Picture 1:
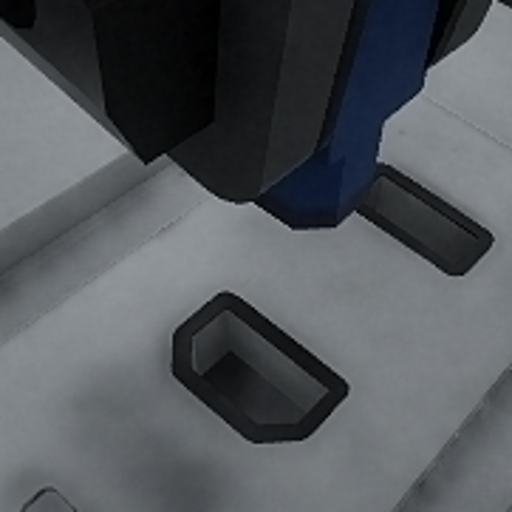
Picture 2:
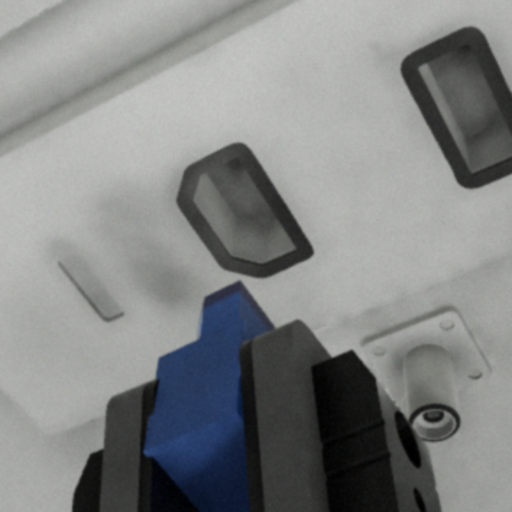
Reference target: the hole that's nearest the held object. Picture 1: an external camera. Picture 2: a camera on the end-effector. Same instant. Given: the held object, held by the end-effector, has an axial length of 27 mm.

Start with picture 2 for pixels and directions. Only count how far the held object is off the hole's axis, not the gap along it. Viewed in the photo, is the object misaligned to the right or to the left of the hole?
Right
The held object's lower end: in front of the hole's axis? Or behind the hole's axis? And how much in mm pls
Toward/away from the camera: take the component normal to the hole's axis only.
In front, 3 mm
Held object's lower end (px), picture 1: [267, 170]
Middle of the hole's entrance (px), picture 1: [251, 370]
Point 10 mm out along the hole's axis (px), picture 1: [249, 328]
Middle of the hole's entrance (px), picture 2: [240, 218]
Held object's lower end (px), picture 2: [250, 340]
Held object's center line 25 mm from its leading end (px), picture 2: [241, 481]
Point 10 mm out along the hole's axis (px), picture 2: [236, 257]
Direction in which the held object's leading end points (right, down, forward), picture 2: [0.06, -0.65, 0.76]
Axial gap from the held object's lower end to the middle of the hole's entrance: 31 mm
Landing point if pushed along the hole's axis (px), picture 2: [259, 205]
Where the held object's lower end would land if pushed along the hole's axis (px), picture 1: [267, 349]
